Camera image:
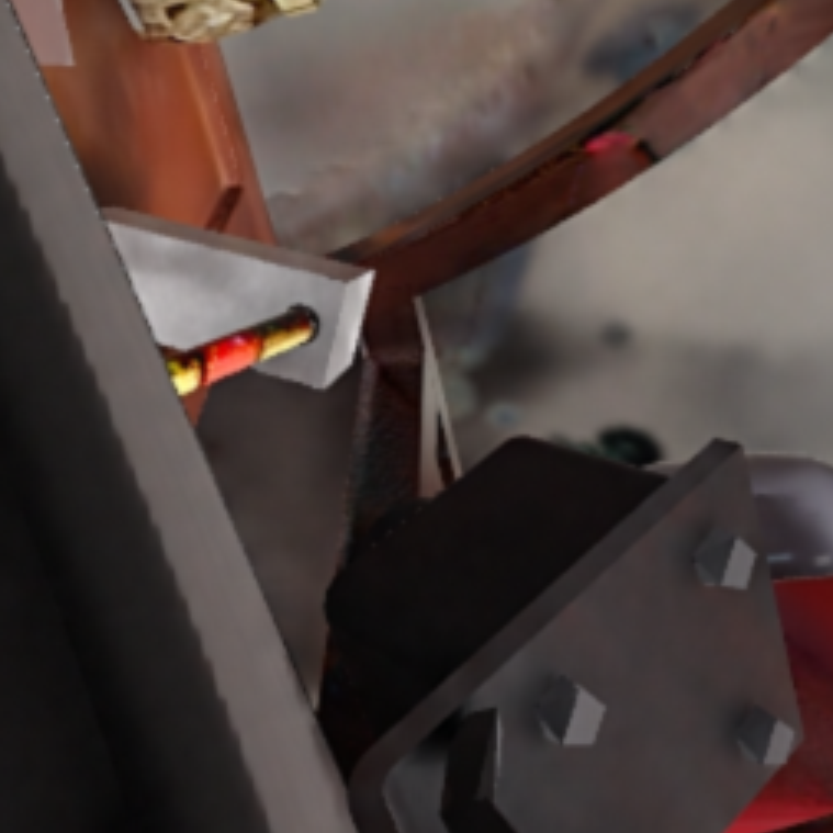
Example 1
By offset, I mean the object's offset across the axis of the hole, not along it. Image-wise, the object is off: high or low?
High

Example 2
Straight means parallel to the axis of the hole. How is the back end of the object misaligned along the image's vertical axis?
Tilted down

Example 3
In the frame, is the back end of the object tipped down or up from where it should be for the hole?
down

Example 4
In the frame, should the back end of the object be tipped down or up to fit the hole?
up

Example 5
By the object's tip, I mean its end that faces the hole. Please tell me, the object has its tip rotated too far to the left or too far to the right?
Too far to the right.

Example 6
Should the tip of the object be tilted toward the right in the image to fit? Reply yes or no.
no

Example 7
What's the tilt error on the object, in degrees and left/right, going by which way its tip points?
20.5° right

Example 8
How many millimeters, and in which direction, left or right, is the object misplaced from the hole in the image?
3.8 mm, right
